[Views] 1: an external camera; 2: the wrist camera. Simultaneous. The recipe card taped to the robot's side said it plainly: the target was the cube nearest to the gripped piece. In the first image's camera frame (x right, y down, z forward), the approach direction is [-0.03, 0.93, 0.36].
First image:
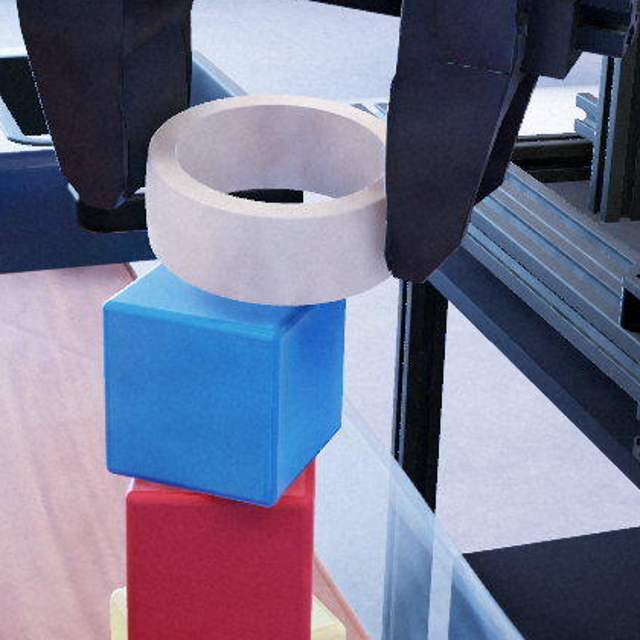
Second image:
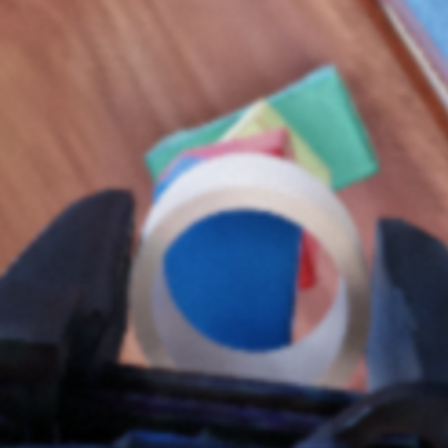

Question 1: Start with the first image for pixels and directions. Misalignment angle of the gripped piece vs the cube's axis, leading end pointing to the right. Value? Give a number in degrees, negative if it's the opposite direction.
-1
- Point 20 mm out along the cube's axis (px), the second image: (205, 315)
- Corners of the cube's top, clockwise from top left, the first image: (97, 301), (186, 239), (350, 265), (276, 332)
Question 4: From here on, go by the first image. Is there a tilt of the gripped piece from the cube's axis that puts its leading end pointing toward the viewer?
No
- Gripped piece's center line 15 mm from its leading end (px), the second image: (249, 306)
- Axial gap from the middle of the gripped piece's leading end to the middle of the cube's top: 6.7 mm
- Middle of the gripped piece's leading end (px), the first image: (278, 237)
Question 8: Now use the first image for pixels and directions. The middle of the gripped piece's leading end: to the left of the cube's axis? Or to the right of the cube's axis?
Right
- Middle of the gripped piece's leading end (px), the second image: (251, 263)
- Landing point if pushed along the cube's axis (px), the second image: (254, 252)
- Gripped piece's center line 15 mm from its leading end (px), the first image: (281, 150)
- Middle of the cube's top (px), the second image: (220, 276)
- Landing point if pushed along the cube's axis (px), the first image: (277, 278)
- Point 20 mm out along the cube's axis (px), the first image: (229, 158)
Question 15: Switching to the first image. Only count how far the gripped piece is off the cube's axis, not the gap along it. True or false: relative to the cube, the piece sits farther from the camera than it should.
True
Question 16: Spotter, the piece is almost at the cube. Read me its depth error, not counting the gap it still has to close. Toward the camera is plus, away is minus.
-2.4 mm
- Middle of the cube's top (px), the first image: (228, 282)
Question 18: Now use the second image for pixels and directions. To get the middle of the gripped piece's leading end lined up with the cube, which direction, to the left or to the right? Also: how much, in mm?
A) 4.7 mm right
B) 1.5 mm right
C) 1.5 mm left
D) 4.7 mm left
D
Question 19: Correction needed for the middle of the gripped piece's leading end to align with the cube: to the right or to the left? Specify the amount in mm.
Left, 4.7 mm
